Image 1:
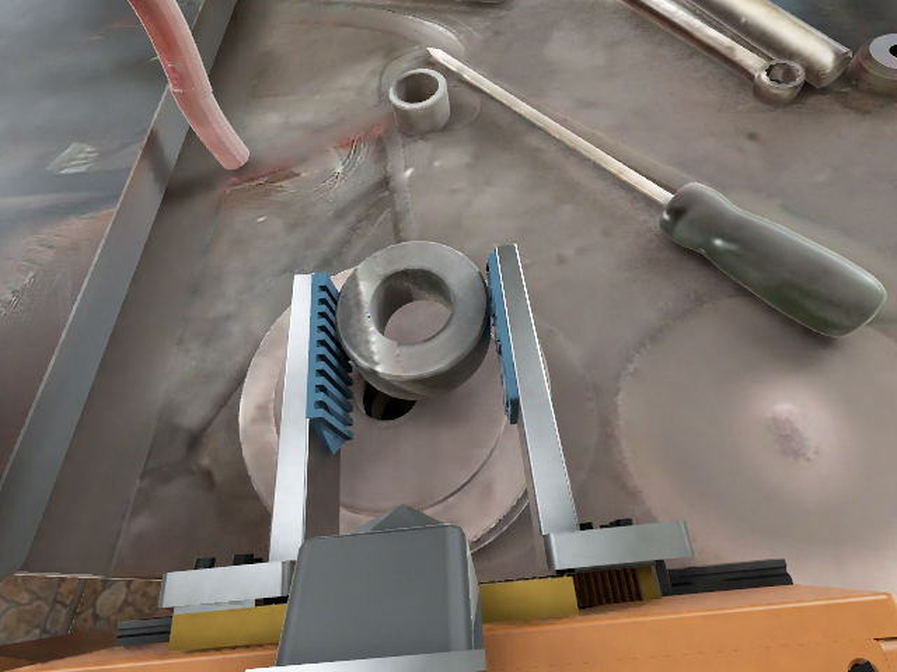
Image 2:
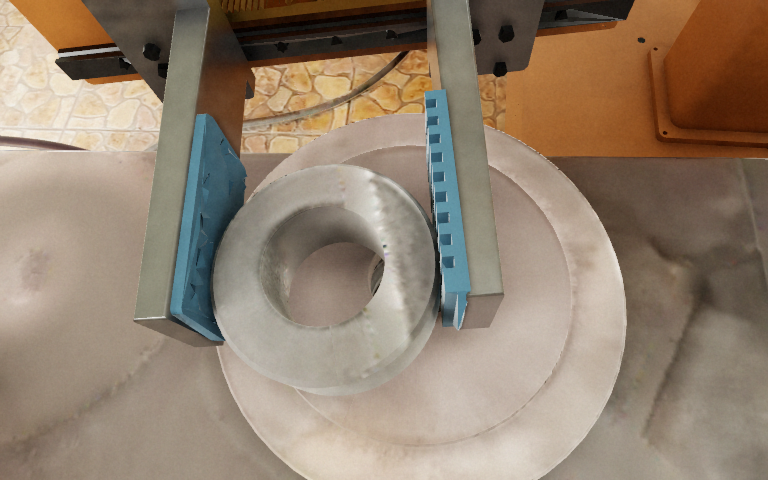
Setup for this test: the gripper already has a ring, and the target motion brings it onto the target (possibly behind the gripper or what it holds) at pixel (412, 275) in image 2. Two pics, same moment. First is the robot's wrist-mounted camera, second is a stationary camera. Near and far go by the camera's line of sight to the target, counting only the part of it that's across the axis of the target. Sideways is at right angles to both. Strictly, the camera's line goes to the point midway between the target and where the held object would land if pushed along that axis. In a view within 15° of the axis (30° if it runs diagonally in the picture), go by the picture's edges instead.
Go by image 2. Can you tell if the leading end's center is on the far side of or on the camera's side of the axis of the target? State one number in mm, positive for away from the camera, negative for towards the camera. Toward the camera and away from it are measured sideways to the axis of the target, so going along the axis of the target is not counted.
-5.3

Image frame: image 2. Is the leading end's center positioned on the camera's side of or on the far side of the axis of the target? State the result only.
Camera's side

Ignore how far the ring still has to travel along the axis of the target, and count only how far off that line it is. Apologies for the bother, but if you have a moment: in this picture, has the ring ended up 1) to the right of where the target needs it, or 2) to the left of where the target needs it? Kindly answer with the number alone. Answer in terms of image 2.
2
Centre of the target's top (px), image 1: [386, 387]
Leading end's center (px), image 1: [420, 333]
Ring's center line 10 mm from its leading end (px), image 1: [415, 317]
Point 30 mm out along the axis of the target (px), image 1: [360, 352]
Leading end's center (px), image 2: [341, 291]
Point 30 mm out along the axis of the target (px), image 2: [407, 227]
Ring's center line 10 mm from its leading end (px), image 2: [331, 277]
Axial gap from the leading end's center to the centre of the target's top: 19.0 mm
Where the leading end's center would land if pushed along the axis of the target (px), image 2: [353, 313]
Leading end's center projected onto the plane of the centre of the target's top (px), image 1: [430, 357]
